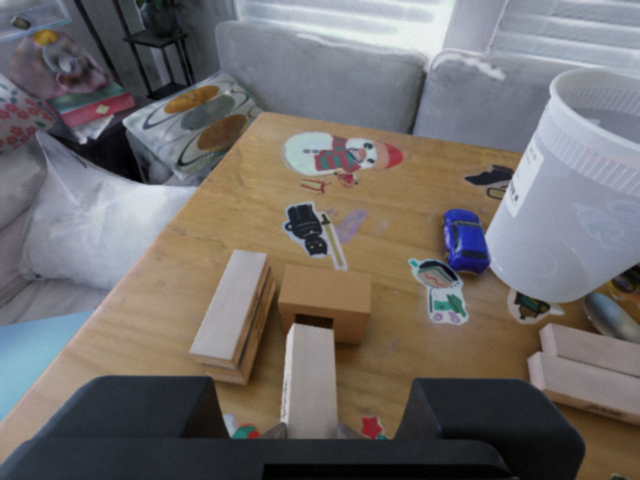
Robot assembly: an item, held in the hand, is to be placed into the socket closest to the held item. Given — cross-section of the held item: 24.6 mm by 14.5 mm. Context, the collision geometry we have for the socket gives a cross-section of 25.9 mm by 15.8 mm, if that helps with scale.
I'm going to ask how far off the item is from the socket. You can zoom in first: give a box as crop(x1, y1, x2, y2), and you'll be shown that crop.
crop(180, 250, 410, 480)
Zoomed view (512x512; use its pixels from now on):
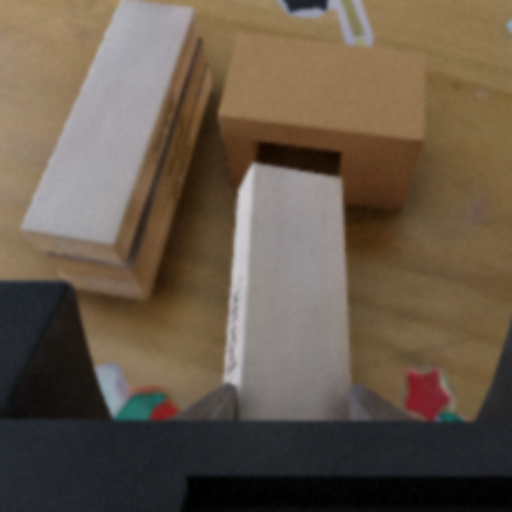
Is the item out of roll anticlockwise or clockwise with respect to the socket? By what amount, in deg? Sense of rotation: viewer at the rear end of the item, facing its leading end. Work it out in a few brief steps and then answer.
Across its leading end, its midline runs from (245, 175) to (333, 190)
Matched to the socket, that would run from (243, 182) to (336, 183)
So it's rolled about 18° clockwise
=> Clockwise, 18°
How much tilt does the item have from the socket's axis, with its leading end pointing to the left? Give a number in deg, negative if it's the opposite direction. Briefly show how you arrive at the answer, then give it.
Leading end at (290, 183)
50 mm back along its center line: (286, 396)
If it were straight, that would be at (255, 399)
The difference has a component of 29.3 px to the right
At about 4.65 px/mm, that's 29.3 / 4.65 = 6.3 mm
Its rear end leans asin(6.3 / 50) = 7° that way, so its leading end points to the left
=> 7
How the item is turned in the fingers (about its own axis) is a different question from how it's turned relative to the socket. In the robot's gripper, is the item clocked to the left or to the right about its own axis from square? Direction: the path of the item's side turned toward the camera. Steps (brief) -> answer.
Across its leading end, its midline runs from (245, 175) to (333, 190)
Square in the fingers, that would run from (243, 182) to (336, 183)
So it's rolled about 18° to the right
=> Right
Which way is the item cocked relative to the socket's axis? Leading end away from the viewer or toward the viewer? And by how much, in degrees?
Away, 6°
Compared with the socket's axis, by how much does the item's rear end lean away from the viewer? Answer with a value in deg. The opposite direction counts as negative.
-6
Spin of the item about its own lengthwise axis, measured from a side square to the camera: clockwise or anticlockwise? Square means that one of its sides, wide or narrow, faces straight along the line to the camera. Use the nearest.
Clockwise
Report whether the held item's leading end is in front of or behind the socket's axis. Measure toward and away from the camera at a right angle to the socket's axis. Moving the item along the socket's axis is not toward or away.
In front
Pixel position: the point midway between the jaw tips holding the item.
(287, 402)
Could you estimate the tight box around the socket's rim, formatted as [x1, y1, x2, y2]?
[252, 140, 342, 176]
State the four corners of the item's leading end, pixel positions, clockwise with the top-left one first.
(252, 161), (343, 177), (324, 203), (238, 188)
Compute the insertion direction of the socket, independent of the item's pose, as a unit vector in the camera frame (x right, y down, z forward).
[0.13, -0.75, 0.65]
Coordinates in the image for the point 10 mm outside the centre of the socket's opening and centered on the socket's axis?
(291, 191)
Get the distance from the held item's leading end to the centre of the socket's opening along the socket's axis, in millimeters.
13.9 mm
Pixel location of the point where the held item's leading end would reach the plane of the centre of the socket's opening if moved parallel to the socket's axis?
(297, 135)
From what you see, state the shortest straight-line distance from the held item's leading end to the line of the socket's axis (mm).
14.1 mm
